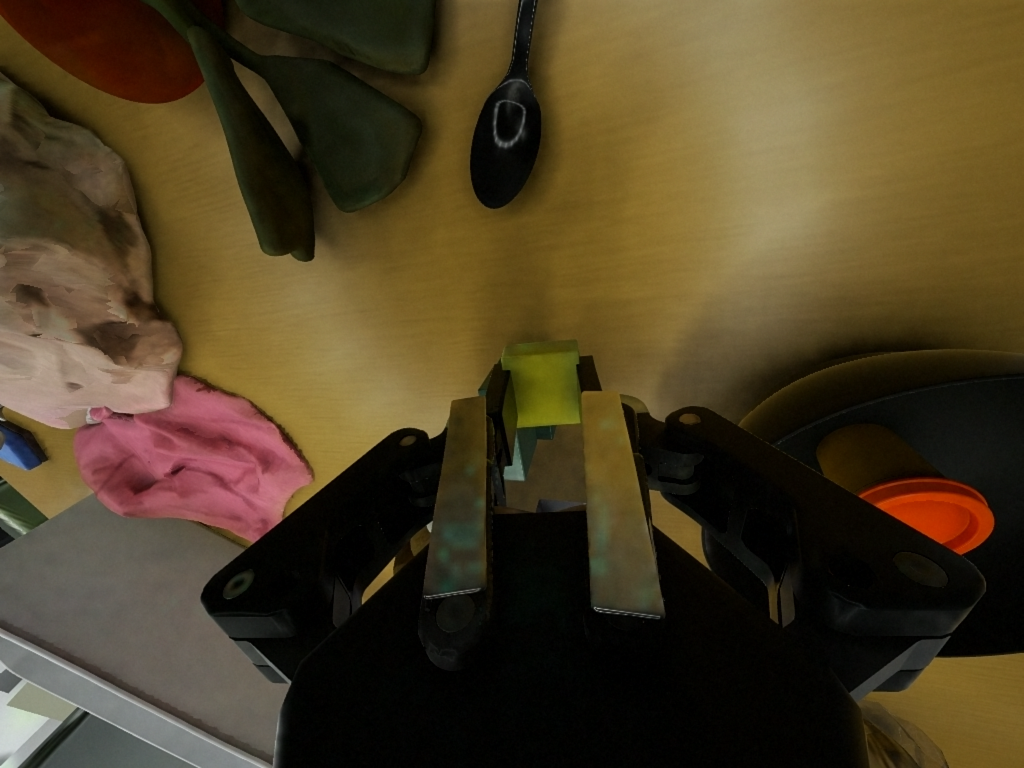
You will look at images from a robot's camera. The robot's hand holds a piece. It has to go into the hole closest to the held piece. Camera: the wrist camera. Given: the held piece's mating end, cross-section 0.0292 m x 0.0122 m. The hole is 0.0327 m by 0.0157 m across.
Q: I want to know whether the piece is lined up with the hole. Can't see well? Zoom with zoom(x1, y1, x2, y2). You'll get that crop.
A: zoom(470, 300, 800, 630)
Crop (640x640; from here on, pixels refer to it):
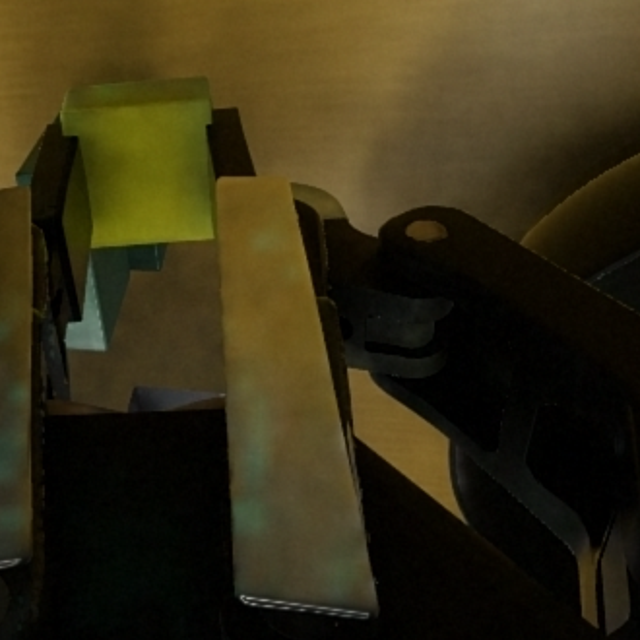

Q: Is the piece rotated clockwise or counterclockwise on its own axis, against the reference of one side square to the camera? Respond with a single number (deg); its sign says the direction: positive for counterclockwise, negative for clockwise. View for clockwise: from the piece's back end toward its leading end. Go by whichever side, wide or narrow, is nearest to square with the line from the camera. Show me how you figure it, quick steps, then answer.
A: Across its leading end, its midline runs from (85, 234) to (217, 226)
Square to the camera, that would run from (85, 237) to (216, 223)
So it's rolled about 4° clockwise
Answer: -4

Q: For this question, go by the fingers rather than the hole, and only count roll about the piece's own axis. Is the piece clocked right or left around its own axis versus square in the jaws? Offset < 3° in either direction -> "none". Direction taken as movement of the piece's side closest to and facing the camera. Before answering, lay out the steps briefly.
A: Across its leading end, its midline runs from (85, 234) to (217, 226)
Square in the fingers, that would run from (85, 235) to (217, 225)
So it's rolled about 1° left
Answer: none

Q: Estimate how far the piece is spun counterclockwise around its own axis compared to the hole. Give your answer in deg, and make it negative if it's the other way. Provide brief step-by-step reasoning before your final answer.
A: Across its leading end, its midline runs from (85, 234) to (217, 226)
Matched to the hole, that would run from (88, 227) to (216, 233)
So it's rolled about 11° counterclockwise
Answer: 11

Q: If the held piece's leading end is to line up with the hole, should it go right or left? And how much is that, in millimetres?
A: right, 3.3 mm

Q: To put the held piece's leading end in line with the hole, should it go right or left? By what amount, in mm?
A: right, 3.3 mm

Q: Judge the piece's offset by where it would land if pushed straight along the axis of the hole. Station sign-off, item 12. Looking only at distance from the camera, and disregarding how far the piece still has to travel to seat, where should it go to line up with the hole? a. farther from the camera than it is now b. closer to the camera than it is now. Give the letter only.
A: a

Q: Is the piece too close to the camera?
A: Yes.

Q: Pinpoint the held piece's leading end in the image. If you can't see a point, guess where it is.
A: (150, 230)

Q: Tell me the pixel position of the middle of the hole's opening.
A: (189, 413)

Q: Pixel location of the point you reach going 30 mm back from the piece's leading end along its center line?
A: (135, 104)

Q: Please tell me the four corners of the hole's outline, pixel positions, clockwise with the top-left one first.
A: (134, 384), (256, 396), (251, 446), (121, 430)

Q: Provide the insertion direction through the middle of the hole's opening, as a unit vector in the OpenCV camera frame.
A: [0.16, 0.86, 0.48]

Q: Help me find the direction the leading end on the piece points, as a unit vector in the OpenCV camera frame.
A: [0.14, 0.87, 0.48]

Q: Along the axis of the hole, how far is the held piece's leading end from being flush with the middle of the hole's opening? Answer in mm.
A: 60.7 mm

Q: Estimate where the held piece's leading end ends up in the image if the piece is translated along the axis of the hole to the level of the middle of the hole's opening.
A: (177, 424)
